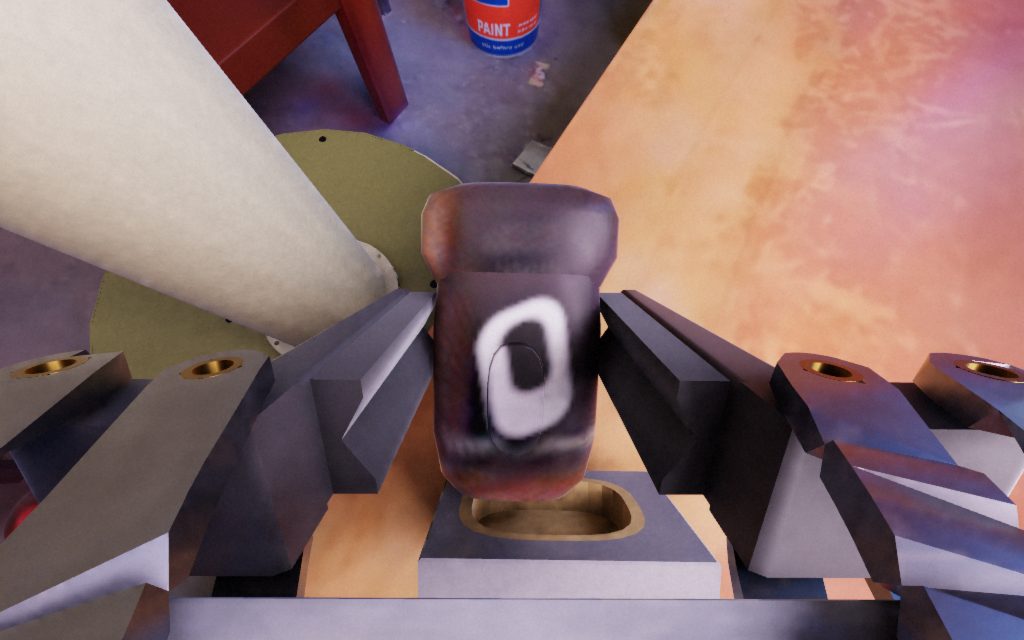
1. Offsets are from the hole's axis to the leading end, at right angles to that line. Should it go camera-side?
Yes.

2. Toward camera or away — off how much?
6.1 mm away from the camera.

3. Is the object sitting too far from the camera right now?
Yes

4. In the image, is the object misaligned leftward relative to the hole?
Yes

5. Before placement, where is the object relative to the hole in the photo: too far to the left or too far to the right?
It's too far to the left.
